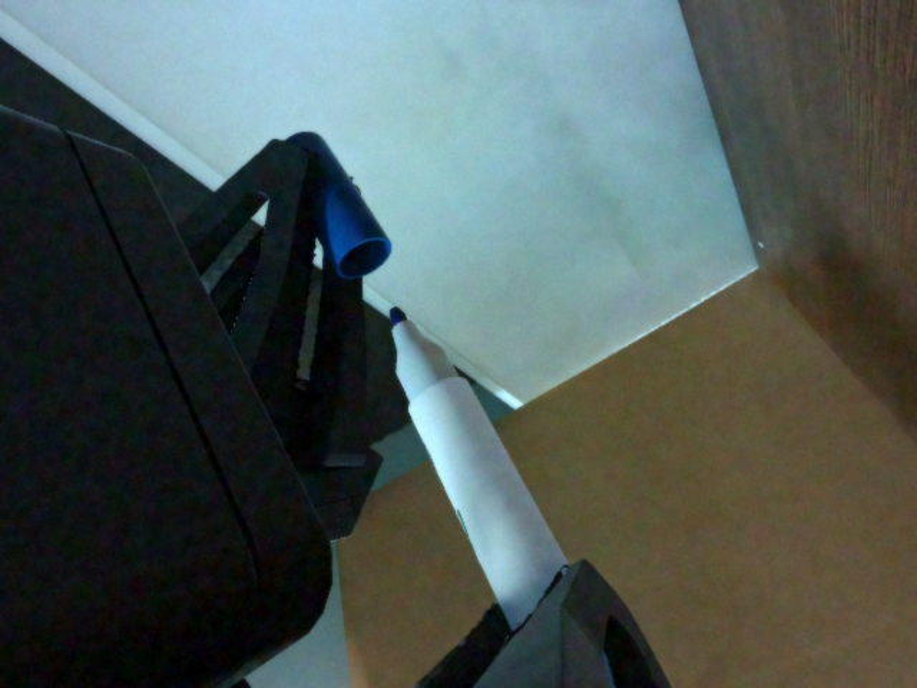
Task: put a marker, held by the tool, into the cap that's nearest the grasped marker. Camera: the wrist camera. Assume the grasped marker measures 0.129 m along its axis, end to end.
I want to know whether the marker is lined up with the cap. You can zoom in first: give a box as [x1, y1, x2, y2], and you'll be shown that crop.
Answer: [290, 190, 500, 400]
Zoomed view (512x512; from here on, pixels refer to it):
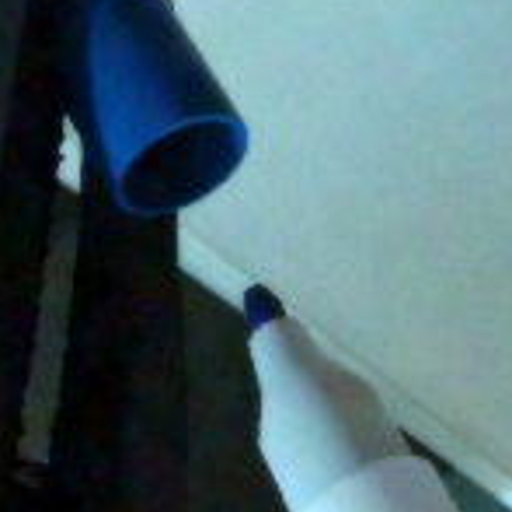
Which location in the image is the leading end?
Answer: (251, 287)
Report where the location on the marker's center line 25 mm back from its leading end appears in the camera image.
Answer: (350, 481)
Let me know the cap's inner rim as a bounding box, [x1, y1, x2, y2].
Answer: [121, 120, 241, 210]
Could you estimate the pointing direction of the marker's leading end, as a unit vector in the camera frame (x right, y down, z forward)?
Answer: [-0.43, -0.77, 0.46]
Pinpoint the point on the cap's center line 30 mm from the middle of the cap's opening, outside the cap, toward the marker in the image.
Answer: (324, 404)
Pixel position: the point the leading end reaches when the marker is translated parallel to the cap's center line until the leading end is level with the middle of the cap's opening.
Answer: (201, 203)
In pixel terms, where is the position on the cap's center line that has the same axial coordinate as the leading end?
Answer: (234, 254)
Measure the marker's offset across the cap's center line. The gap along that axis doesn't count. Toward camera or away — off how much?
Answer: 8.3 mm away from the camera.
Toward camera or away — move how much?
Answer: 8.3 mm toward the camera.
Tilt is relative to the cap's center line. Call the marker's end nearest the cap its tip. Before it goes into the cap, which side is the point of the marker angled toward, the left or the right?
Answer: It's angled toward the right.
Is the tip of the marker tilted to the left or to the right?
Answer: The tip is tilted to the right.
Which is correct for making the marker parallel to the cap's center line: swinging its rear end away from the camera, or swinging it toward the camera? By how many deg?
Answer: away, 8 deg
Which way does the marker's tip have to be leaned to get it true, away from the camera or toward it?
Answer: Toward
